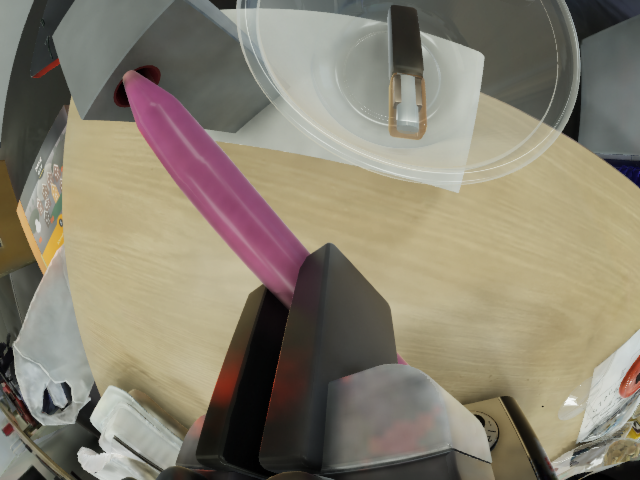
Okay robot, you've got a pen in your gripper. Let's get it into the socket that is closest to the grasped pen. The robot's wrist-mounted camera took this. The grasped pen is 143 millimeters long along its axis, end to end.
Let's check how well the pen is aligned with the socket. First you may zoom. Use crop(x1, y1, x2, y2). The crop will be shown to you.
crop(10, 0, 250, 240)
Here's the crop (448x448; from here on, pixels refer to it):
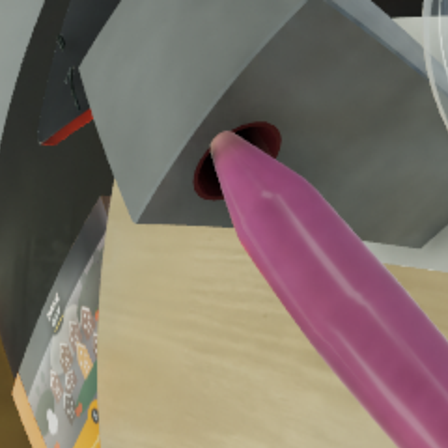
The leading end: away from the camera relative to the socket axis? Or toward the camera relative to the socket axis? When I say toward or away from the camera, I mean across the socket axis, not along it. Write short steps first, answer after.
Leading end at [219, 138], socket at [237, 162]
Gap along the axis ≈ 2.7 mm
Pushed straight in, it lands at [211, 125]
Its miss has a component of 45.5 px toward the camera
Scale that way ≈ 4.83 px/mm
Offset = 45.5 / 4.83 = 9.4 mm
=> toward
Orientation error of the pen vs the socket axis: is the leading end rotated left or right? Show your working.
Leading end at [219, 138]
30 mm back along its center line: [366, 328]
If it were straight, that would be at [343, 339]
The difference has a component of 25.7 px right
At about 10.2 px/mm, that's 25.7 / 10.2 = 2.5 mm
Its back end leans asin(2.5 / 30) = 5° that way, so its leading end points left
=> left
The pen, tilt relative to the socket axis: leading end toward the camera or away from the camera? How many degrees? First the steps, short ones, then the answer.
Leading end at [219, 138]
30 mm back along its center line: [366, 328]
If it were straight, that would be at [343, 339]
The difference has a component of 6.2 px away from the camera
At about 2.79 px/mm, that's 6.2 / 2.79 = 2.2 mm
Its back end leans asin(2.2 / 30) = 4° that way, so its leading end points toward the camera
=> toward, 4°
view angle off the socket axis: 51°
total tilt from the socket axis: 6°
